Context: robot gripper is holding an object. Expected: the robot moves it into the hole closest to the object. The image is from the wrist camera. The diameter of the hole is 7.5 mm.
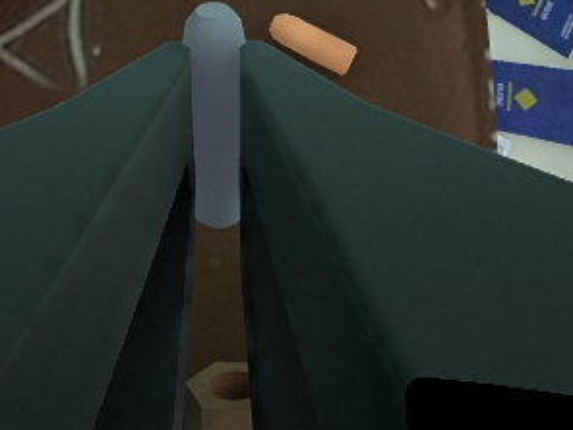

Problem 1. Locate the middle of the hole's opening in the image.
[234, 385]
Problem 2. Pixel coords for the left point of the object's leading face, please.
[192, 212]
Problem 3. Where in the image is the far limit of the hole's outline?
[234, 371]
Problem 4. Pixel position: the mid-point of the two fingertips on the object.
[216, 91]
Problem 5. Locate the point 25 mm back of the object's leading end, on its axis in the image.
[213, 35]
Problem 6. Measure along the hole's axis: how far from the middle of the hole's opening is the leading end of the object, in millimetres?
26.1 mm
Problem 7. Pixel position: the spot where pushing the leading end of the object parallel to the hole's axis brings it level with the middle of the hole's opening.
[223, 386]
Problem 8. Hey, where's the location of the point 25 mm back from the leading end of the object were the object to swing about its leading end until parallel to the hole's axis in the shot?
[213, 10]
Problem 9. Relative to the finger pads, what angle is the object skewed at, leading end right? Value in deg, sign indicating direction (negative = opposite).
+1
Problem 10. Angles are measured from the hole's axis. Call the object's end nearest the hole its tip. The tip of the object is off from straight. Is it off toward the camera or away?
away
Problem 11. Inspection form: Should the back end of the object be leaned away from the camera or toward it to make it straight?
The back end should be leaned 23° away from the camera.
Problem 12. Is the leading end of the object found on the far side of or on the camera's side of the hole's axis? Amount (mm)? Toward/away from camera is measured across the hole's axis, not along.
camera's side, 0.3 mm
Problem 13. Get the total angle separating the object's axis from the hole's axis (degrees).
23°
